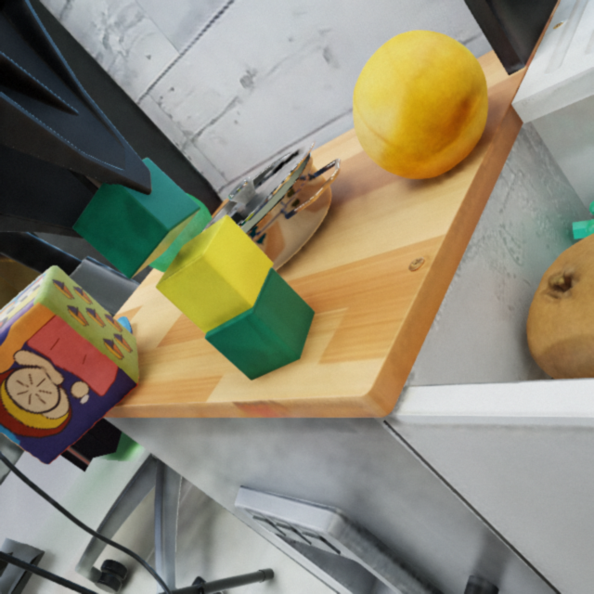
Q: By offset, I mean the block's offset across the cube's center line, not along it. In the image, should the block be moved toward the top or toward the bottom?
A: Top

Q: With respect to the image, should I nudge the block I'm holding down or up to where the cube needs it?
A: up

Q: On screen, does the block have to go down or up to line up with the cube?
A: Up

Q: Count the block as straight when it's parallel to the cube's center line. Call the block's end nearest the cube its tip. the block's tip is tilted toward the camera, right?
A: yes
